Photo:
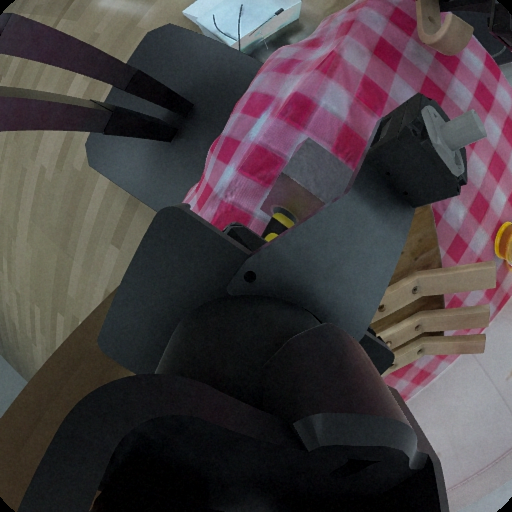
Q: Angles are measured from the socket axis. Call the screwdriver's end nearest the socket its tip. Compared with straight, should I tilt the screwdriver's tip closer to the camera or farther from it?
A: Farther from the camera.

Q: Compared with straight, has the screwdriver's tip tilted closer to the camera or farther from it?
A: Closer to the camera.

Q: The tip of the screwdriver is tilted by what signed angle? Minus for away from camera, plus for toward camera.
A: +23.0°

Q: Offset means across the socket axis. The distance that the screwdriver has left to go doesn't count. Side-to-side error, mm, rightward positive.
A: 2.3 mm

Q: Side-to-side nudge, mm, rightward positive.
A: -2.3 mm

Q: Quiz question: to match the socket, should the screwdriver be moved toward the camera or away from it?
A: Away from it

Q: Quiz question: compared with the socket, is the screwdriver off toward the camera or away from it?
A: Toward it

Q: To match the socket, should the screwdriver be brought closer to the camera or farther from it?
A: Farther
